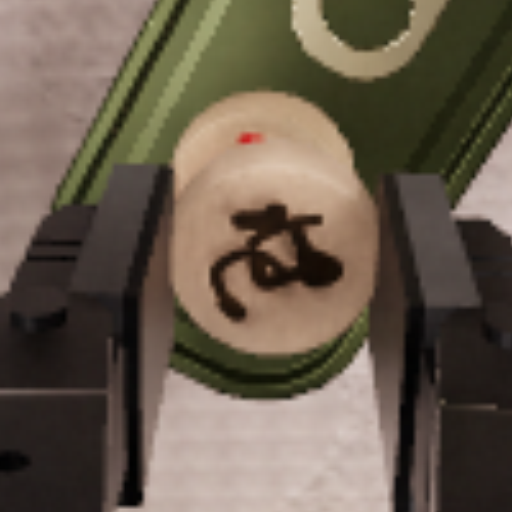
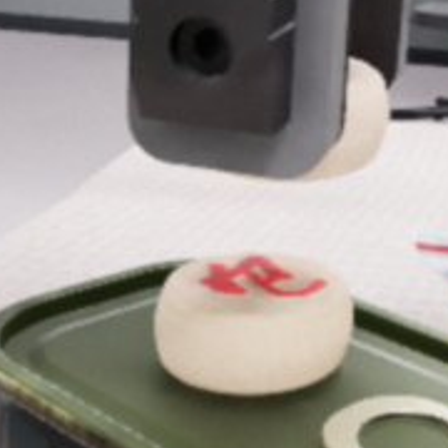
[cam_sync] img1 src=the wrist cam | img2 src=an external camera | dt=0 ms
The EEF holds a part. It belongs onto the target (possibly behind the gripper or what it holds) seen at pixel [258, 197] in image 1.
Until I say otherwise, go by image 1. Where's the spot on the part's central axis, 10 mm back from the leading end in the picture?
(273, 264)

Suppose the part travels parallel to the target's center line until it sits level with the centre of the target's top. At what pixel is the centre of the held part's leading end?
(290, 175)

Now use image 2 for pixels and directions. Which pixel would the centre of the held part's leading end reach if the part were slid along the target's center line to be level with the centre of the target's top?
(272, 294)

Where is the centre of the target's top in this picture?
(258, 279)

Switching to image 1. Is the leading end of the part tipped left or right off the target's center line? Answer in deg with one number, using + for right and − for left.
-5.6

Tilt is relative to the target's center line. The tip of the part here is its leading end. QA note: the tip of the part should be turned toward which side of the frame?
Right

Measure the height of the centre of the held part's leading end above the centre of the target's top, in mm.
18.3 mm

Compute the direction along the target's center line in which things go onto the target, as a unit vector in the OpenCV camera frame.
[0.13, -0.38, 0.92]

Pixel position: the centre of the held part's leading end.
(274, 230)

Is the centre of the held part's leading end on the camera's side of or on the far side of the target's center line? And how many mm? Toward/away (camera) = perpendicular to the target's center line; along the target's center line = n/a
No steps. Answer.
camera's side, 4.3 mm

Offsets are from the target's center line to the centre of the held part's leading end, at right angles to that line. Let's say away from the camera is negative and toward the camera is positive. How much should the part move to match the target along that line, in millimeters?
-4.3 mm

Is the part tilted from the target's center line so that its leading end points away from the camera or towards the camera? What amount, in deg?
away, 2.8 degrees

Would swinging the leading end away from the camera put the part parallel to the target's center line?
no

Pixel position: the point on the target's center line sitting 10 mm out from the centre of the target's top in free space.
(248, 227)

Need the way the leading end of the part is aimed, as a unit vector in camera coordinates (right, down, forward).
[0.02, -0.36, 0.93]

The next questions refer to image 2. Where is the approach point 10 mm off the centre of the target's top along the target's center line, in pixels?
(264, 202)

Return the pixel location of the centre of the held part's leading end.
(284, 149)

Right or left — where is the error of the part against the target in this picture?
Right

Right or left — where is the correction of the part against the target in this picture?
Left
